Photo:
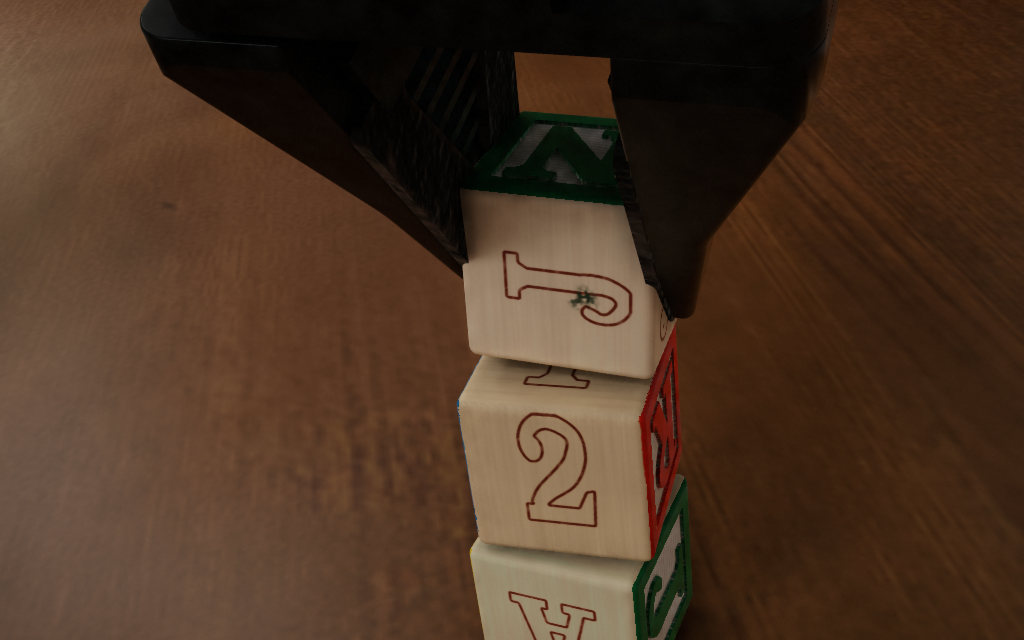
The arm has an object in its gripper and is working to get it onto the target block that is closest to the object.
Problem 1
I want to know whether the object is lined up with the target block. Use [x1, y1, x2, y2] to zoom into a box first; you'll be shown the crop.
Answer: [360, 10, 860, 510]
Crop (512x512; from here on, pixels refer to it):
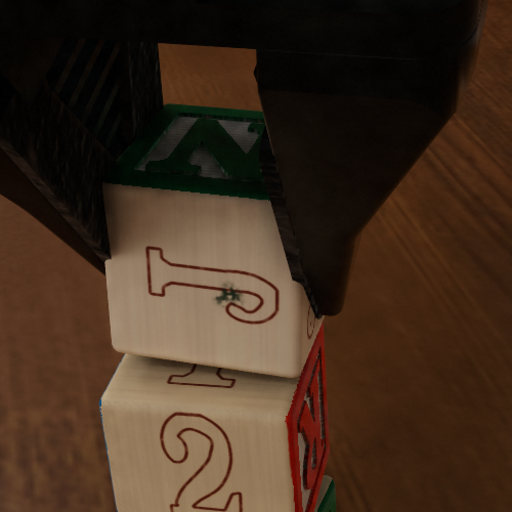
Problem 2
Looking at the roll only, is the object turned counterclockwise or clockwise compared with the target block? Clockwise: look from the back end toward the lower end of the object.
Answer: Clockwise
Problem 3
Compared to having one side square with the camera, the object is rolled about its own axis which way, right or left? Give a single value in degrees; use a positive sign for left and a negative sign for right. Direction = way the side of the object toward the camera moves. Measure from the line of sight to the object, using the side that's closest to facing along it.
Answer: 17
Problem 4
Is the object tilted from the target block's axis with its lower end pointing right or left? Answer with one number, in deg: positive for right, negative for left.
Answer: -3
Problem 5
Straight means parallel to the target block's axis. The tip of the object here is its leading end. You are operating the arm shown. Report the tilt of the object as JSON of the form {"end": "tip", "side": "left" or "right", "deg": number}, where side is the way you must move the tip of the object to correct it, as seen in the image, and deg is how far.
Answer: {"end": "tip", "side": "right", "deg": 3}
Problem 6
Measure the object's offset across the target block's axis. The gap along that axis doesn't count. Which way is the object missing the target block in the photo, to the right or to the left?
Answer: It's missing it to the right.
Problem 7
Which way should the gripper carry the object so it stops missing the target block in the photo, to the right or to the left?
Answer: It should carry it to the left.
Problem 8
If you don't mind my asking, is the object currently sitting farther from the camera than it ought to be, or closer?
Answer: farther
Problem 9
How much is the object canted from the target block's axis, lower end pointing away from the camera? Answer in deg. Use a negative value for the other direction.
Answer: 1
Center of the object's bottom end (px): (229, 317)
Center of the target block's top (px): (213, 352)
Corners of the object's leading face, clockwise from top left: (170, 261), (341, 283), (299, 383), (109, 355)
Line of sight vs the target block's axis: 57 degrees
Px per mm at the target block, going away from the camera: 3.4
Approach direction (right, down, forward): [0.11, 0.85, 0.52]
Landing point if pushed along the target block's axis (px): (231, 331)
